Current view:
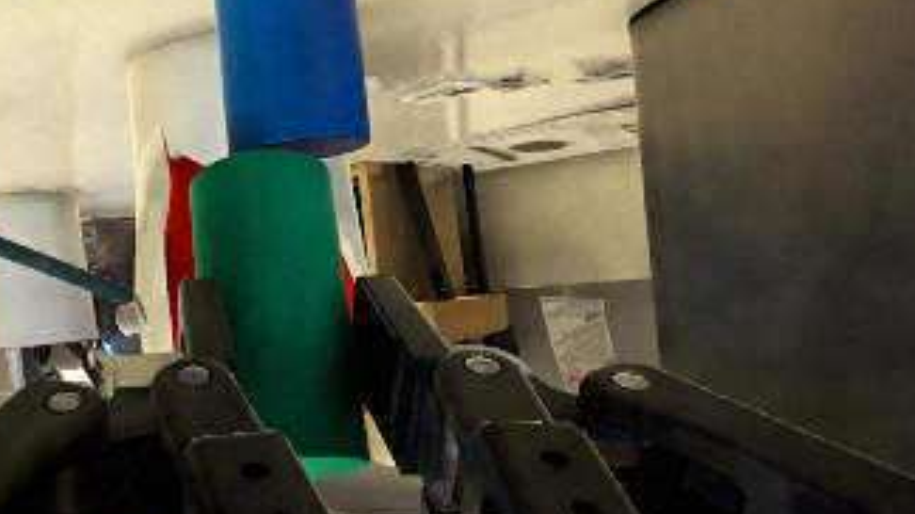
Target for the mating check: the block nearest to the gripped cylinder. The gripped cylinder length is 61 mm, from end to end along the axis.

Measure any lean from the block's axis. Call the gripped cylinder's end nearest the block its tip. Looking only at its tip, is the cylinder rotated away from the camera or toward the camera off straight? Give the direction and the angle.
Away from the camera, 20°
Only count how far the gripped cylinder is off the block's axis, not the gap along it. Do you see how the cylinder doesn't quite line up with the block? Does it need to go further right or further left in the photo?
It needs to go further right.
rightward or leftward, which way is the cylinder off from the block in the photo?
leftward
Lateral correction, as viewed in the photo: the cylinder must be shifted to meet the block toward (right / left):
Right
